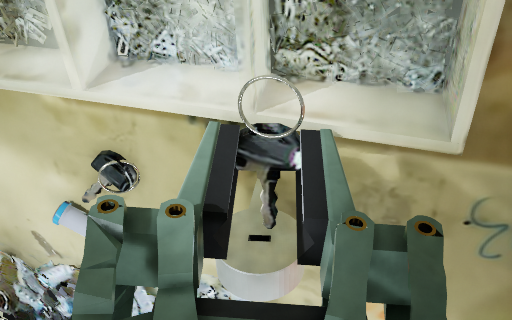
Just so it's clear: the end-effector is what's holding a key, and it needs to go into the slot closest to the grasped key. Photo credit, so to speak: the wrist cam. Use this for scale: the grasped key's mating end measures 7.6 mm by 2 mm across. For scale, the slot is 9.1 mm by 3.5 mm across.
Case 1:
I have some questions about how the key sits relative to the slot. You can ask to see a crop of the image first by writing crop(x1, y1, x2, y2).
crop(230, 170, 340, 280)
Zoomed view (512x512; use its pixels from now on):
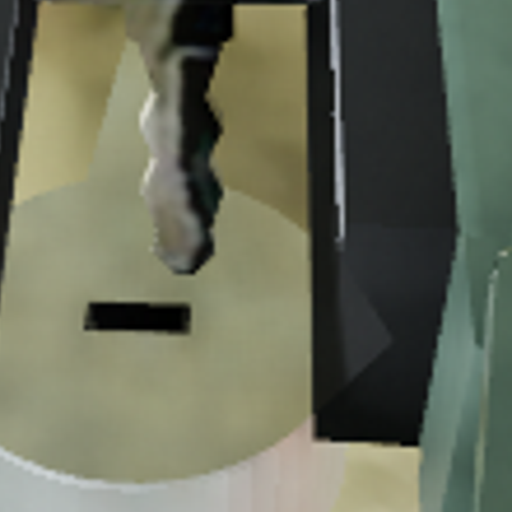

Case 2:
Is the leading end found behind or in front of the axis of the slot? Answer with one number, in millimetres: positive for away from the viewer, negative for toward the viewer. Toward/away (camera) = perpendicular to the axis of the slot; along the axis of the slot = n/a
-2

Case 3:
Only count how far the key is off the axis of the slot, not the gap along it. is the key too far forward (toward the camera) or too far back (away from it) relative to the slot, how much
too far forward, 2 mm

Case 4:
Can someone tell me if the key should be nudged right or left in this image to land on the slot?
It should be nudged left.

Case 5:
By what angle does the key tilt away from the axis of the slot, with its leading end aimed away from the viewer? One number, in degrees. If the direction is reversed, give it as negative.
2

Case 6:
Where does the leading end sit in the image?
(184, 267)

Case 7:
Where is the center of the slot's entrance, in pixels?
(137, 317)

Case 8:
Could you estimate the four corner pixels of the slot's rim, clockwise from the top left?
(93, 303), (184, 306), (182, 331), (91, 328)

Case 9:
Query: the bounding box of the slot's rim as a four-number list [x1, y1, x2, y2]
[91, 303, 184, 331]

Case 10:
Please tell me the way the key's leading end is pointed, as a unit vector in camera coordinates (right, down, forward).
[0.03, 0.78, 0.62]

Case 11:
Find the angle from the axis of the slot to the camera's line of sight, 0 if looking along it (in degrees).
44°

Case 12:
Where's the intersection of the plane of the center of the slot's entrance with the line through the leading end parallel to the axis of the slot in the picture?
(185, 335)
